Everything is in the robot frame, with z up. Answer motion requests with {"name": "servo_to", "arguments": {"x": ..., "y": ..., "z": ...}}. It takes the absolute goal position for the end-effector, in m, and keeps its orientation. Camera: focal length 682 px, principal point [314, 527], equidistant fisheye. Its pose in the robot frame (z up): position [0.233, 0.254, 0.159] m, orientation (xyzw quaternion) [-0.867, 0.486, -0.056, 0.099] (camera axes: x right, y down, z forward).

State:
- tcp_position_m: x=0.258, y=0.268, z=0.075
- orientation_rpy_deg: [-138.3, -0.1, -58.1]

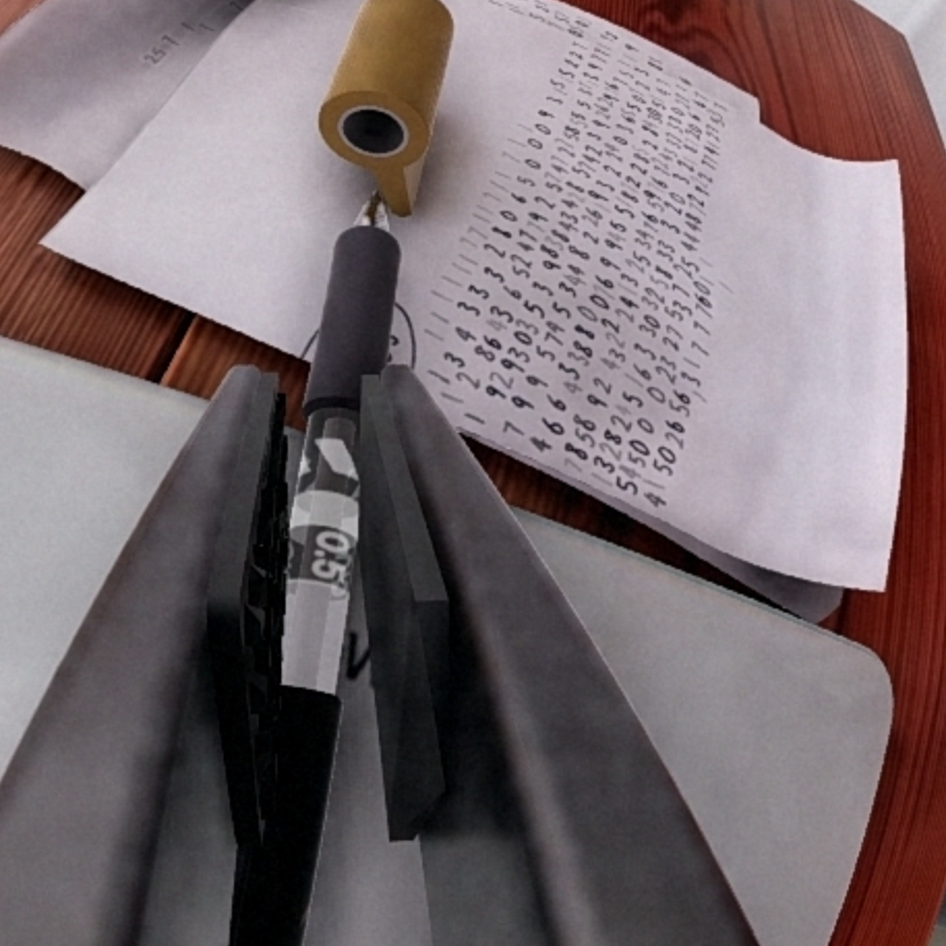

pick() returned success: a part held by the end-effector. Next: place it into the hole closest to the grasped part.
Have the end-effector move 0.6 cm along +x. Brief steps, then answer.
Now at x=0.258, y=0.268, z=0.075
Move by x=0.006, y=0.000, z=0.000
x: 0.258 + 0.006 = 0.264
y: 0.268 + 0.000 = 0.268
z: 0.075 + 0.000 = 0.075
So: {"name": "servo_to", "arguments": {"x": 0.264, "y": 0.268, "z": 0.075}}
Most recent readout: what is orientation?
[-138.3, -0.1, -58.1]
